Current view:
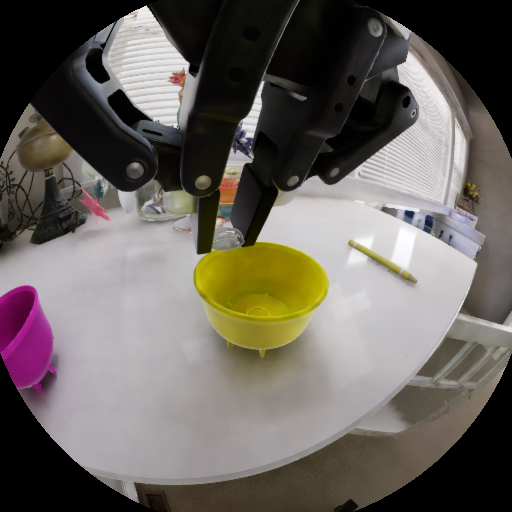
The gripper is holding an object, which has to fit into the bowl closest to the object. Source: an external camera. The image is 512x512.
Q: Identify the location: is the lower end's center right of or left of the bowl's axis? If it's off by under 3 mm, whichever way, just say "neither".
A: left

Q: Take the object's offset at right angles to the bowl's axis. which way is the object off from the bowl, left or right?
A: left

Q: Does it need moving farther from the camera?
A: No.

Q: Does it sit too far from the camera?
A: Yes.

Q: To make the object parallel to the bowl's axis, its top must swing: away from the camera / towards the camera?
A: towards
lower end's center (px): (225, 244)
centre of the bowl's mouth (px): (262, 268)
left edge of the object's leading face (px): (206, 244)
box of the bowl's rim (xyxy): [197, 242, 325, 314]
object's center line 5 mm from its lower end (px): (224, 235)
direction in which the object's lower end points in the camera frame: [-0.03, 0.90, 0.43]
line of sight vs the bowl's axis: 57.9°
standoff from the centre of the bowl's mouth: 4.1 mm
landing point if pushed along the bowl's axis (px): (225, 252)
